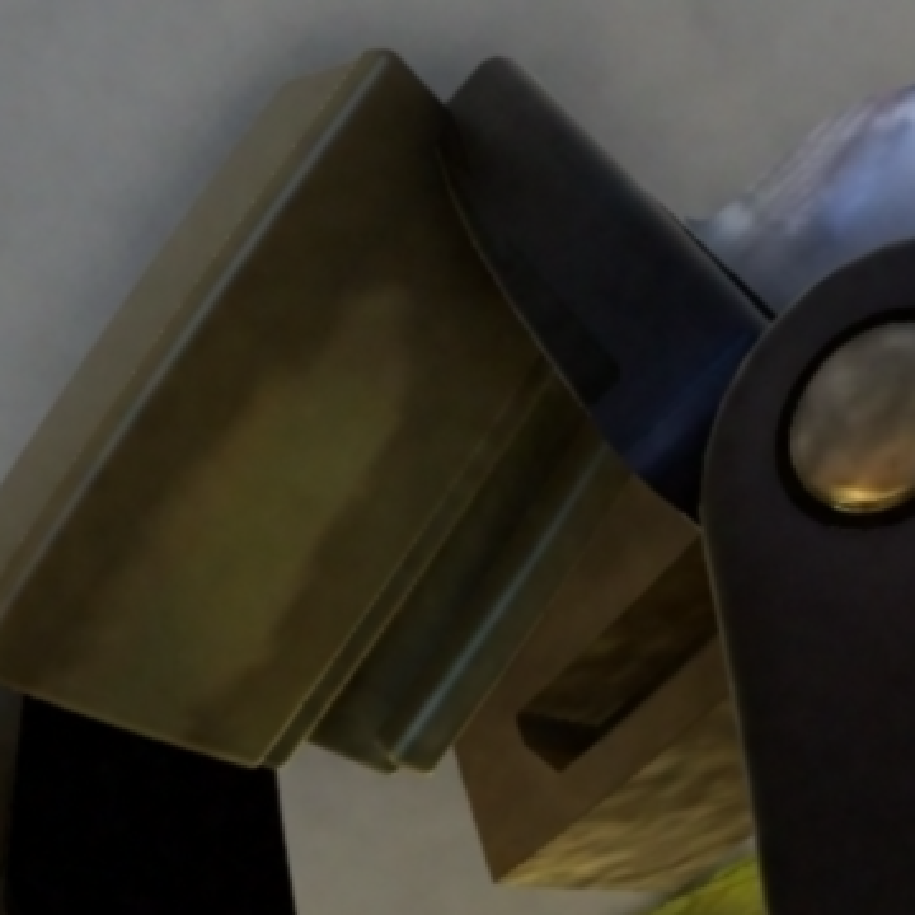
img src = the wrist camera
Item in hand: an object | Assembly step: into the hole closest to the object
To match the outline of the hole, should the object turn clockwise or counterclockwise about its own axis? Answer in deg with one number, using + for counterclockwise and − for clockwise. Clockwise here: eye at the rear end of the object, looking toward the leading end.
-26
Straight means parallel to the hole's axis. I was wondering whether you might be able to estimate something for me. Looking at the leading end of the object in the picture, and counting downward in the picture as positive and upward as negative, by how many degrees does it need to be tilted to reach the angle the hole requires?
-10°
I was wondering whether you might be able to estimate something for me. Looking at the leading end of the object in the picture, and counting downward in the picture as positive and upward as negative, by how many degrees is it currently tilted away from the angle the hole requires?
+10°
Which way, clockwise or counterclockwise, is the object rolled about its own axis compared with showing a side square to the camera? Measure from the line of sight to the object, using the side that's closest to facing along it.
Clockwise
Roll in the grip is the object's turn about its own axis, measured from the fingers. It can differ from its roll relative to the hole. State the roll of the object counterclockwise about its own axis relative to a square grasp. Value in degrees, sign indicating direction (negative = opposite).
26
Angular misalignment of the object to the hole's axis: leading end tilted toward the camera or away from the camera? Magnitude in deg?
Away, 1 degree
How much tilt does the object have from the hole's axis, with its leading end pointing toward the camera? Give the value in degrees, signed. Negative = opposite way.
-1
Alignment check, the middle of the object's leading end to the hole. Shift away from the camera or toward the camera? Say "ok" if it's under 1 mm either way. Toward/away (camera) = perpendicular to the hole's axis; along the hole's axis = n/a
ok
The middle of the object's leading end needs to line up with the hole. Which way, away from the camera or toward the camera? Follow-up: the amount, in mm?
0 mm
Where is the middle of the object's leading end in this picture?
(533, 584)
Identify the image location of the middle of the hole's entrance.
(668, 621)
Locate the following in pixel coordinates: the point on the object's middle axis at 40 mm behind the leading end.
(146, 332)
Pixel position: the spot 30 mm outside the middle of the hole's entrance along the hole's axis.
(423, 541)
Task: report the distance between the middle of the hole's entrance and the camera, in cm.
9.8 cm
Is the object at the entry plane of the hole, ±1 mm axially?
No
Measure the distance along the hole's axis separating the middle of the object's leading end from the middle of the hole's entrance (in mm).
18 mm
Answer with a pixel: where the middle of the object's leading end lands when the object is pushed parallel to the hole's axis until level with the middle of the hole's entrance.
(665, 625)
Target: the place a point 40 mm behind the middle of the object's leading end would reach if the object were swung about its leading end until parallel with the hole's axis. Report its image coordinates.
(96, 423)
